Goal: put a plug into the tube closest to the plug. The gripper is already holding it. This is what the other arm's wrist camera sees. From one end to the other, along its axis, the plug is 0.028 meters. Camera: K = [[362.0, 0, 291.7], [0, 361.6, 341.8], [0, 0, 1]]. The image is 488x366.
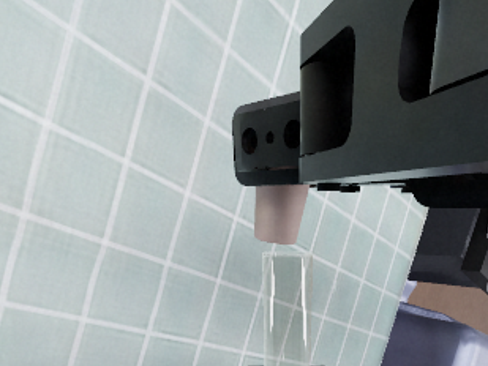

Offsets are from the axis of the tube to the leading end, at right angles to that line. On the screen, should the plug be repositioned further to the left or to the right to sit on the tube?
It should be repositioned further to the right.

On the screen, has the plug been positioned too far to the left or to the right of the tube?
It has been positioned too far to the left.

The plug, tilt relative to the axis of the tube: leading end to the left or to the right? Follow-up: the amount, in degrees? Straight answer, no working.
8° left

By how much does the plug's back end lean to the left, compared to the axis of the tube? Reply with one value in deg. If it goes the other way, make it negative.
-8

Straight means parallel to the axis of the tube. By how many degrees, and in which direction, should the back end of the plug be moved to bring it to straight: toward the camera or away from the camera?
8°, away from the camera

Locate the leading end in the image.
[275, 240]

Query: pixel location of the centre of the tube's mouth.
[287, 252]

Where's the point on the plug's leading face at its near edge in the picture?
[274, 244]

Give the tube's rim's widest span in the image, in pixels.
44

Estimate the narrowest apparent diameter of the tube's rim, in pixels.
2

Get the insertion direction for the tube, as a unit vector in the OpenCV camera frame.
[-0.01, 0.96, 0.29]

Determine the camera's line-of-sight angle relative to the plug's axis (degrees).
81

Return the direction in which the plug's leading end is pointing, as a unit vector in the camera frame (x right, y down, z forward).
[-0.16, 0.90, 0.41]

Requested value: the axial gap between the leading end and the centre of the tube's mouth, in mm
4.5

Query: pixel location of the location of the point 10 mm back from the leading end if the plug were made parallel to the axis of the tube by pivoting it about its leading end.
[274, 211]

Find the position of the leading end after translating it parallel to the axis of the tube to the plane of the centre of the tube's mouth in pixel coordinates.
[275, 253]
